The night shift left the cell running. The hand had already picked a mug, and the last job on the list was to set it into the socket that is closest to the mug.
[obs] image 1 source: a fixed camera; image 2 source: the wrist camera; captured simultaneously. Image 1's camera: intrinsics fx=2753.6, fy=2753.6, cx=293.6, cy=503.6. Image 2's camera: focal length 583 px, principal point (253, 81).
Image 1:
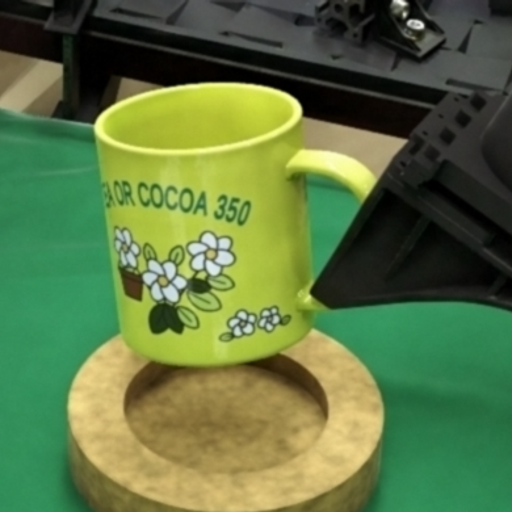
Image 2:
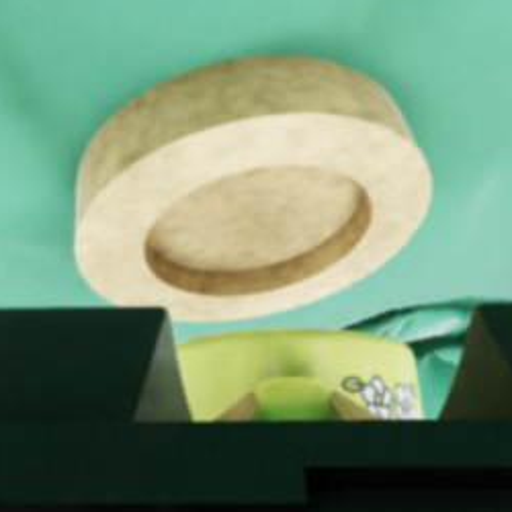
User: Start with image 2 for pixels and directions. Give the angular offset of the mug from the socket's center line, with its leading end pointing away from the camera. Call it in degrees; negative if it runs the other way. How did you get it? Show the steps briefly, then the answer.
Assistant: If it were straight, the mug would be seen about 70° from end-on
It's seen about 81° from end-on
Its rear end leans 81 - 70 = 11° farther from the camera, so its leading end points closer to the camera
Answer: -11

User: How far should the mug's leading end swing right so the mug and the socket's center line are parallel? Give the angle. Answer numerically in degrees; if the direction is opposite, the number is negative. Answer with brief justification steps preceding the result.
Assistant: Leading end at (287, 352)
20 mm back along its center line: (289, 419)
If it were straight, that would be at (302, 415)
The difference has a component of 13.1 px left
At about 3.12 px/mm, that's 13.1 / 3.12 = 4.2 mm
Its rear end leans asin(4.2 / 20) = 12° that way, so its leading end points right
Answer: -12

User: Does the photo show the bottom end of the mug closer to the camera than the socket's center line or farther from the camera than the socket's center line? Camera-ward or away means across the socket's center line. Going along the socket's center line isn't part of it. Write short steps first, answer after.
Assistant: Image 2: leading end at (287, 352), socket at (261, 238)
Image 1: leading end at (218, 328), socket at (226, 406)
Let g be the gap along the axis, d the offset away from image 2's camera, and s the offset to the right in image 2
s ≈ 0.2 mm
In image 2 it looks 38.6 mm out along the axis: 0.86 g + 0.5 d = 38.6
In image 1 it looks -4.3 mm across the axis (right is positive): -0.96 d - 0.28 s = -4.3
Solving: g = 42.3 mm, d = 4.4 mm
Answer: Farther
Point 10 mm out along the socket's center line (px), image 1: (226, 388)
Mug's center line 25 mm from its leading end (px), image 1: (213, 274)
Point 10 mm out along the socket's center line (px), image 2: (266, 261)
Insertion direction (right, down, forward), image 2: [-0.19, -0.68, 0.71]
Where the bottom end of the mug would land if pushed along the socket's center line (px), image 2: (262, 244)
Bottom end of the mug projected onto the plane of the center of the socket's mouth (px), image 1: (216, 404)
